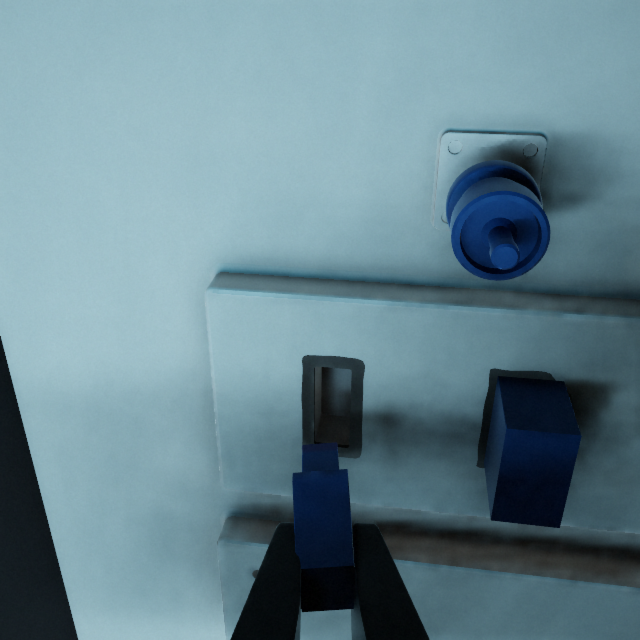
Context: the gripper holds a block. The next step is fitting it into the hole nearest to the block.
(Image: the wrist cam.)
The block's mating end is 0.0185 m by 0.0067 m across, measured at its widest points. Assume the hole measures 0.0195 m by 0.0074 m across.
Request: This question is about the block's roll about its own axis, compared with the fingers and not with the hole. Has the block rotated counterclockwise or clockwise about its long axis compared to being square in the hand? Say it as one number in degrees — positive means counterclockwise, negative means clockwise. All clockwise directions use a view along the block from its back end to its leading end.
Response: 6
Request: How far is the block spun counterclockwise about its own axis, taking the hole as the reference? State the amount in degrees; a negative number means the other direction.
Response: 5
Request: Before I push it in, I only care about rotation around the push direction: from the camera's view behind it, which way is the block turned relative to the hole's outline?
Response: Counterclockwise
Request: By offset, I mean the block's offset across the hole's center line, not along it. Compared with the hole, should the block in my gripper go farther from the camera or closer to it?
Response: It should go closer to the camera.
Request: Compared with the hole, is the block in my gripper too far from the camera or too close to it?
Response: It's too far from the camera.
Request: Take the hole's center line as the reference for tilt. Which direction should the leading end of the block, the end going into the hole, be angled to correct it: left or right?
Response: right
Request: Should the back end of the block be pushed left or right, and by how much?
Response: Left, 9°
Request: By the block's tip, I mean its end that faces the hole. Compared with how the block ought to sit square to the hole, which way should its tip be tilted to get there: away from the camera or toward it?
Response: Toward it
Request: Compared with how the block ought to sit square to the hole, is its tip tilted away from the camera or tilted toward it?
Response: Away from the camera
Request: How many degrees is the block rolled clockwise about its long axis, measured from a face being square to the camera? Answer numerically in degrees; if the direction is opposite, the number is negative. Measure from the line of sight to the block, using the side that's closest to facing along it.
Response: -3
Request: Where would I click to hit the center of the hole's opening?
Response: [332, 408]
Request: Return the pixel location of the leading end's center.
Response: [323, 481]
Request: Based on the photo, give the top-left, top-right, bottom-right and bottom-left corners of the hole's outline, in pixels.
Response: [313, 365], [352, 368], [349, 448], [314, 445]
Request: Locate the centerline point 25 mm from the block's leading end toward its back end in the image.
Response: [327, 585]
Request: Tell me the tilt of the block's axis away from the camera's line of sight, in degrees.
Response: 40 degrees
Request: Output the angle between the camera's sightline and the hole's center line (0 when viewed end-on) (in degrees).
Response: 37 degrees
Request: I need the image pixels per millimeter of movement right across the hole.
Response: 5.0
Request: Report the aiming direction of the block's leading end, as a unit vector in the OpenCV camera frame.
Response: [-0.02, -0.45, 0.89]
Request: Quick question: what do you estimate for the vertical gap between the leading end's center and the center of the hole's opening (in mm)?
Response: 10.2 mm
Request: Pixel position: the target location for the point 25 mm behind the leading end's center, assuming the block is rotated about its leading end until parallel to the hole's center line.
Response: [302, 586]
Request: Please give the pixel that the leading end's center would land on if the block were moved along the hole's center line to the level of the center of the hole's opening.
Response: [330, 448]
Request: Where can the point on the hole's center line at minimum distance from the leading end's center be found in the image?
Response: [325, 440]
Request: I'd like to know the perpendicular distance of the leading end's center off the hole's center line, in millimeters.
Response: 10.2 mm
